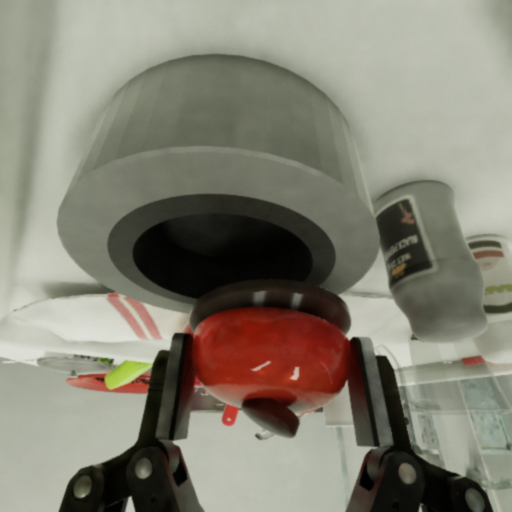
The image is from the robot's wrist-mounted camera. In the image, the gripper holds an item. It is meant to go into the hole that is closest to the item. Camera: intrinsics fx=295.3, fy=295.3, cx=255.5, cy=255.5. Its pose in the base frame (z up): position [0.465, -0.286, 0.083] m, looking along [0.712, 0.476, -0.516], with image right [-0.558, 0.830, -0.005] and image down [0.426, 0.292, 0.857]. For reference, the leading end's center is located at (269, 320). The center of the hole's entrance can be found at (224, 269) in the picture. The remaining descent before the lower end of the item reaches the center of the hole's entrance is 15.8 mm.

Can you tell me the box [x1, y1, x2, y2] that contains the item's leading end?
[190, 278, 349, 348]
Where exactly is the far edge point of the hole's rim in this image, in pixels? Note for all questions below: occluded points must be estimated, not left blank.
(228, 302)
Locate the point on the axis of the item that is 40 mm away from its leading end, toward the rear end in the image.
(270, 418)
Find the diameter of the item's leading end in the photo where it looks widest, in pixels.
159 px
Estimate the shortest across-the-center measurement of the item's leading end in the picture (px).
70 px
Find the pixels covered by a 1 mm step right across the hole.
2.3
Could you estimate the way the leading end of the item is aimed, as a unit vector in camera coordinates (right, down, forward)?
[0.02, -0.80, 0.60]
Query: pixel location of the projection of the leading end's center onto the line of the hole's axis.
(222, 303)
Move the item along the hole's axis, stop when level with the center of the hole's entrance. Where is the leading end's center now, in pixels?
(268, 289)
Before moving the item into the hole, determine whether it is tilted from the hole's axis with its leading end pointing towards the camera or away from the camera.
away
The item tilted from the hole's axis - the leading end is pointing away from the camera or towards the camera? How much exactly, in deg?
away, 6°
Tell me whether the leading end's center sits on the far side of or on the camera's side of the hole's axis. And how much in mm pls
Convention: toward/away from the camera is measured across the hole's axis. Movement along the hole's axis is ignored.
far side, 20.2 mm
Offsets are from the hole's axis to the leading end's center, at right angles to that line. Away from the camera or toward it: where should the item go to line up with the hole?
Toward it
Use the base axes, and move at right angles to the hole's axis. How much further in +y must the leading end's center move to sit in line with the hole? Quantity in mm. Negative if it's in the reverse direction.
-27.9
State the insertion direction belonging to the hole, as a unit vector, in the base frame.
[0.00, 0.00, -1.00]
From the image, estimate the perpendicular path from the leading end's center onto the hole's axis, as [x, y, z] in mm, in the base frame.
[-6.3, -27.9, 0.0]
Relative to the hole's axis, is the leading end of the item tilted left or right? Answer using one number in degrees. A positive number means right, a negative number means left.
1
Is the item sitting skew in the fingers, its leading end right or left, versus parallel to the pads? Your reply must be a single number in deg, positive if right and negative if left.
0
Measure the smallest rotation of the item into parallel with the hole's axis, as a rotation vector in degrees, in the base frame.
[-4, 5, 0]
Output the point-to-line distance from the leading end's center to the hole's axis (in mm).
28.6 mm
